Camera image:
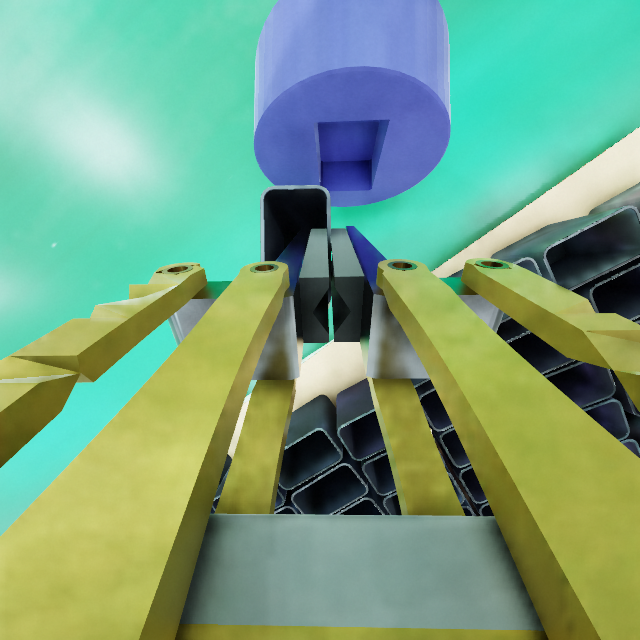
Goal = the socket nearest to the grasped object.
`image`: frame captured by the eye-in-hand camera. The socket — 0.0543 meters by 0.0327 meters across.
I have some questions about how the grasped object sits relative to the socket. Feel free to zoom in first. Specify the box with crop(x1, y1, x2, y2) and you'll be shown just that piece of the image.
crop(110, 0, 470, 360)
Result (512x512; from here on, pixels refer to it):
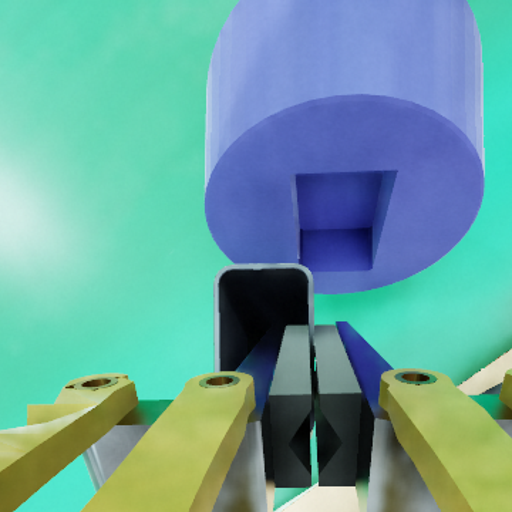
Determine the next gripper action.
Turn the grasped object 2.0° counterclockwise, as seen from its back end. Shift the grasped object 24.9 mm right. Then slide it straight in.
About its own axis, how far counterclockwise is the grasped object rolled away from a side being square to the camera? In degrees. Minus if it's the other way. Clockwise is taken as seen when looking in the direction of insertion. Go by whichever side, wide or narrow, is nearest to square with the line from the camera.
5.4
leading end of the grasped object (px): x=271, y=301
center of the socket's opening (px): x=338, y=231
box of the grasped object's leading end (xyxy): [220, 262, 306, 327]
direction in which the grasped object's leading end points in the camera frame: [-0.01, -1.00, 0.02]
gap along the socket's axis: 27.1 mm
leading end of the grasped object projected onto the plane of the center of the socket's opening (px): x=272, y=230
